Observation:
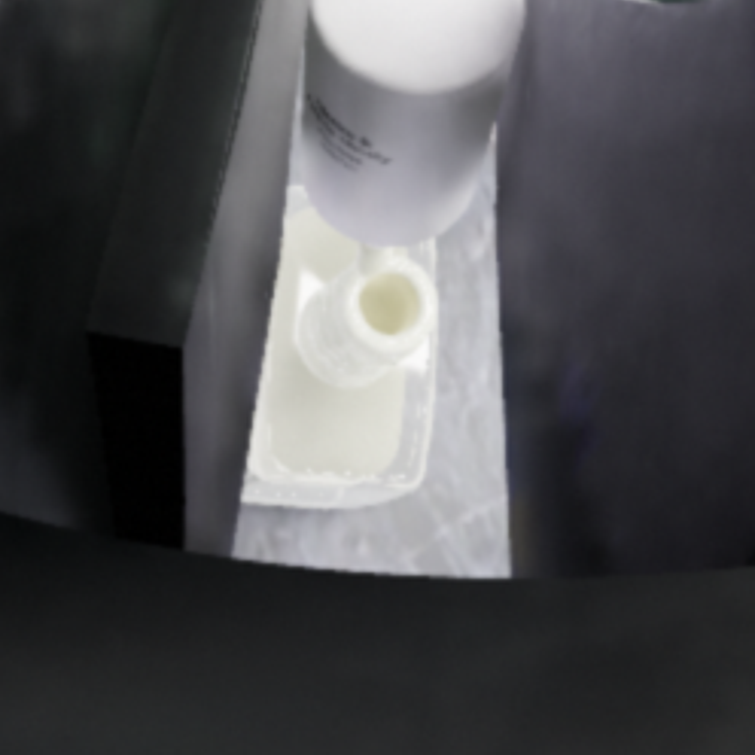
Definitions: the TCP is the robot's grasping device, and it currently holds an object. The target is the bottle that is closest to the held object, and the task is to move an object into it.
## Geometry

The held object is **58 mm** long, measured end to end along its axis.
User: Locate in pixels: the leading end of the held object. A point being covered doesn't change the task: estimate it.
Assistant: (371, 267)
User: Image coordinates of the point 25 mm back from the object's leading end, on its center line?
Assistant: (387, 175)
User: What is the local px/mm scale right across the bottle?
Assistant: 9.2
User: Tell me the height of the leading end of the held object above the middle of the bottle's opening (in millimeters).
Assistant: 2 mm
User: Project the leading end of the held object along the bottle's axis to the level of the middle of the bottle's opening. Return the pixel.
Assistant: (366, 271)
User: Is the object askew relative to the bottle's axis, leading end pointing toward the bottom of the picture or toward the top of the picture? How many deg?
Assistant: down, 2°
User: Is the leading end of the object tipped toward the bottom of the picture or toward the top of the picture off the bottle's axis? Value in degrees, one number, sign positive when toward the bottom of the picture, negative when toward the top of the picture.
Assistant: 2
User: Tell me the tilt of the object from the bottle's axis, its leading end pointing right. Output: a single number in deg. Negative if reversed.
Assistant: 16
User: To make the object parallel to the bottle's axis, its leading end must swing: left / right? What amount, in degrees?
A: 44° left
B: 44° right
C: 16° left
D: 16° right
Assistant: C
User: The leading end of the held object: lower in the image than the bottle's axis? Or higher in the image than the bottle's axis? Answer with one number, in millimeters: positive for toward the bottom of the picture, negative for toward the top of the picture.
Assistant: -3
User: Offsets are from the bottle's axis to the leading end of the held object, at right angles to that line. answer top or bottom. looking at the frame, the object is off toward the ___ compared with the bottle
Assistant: top
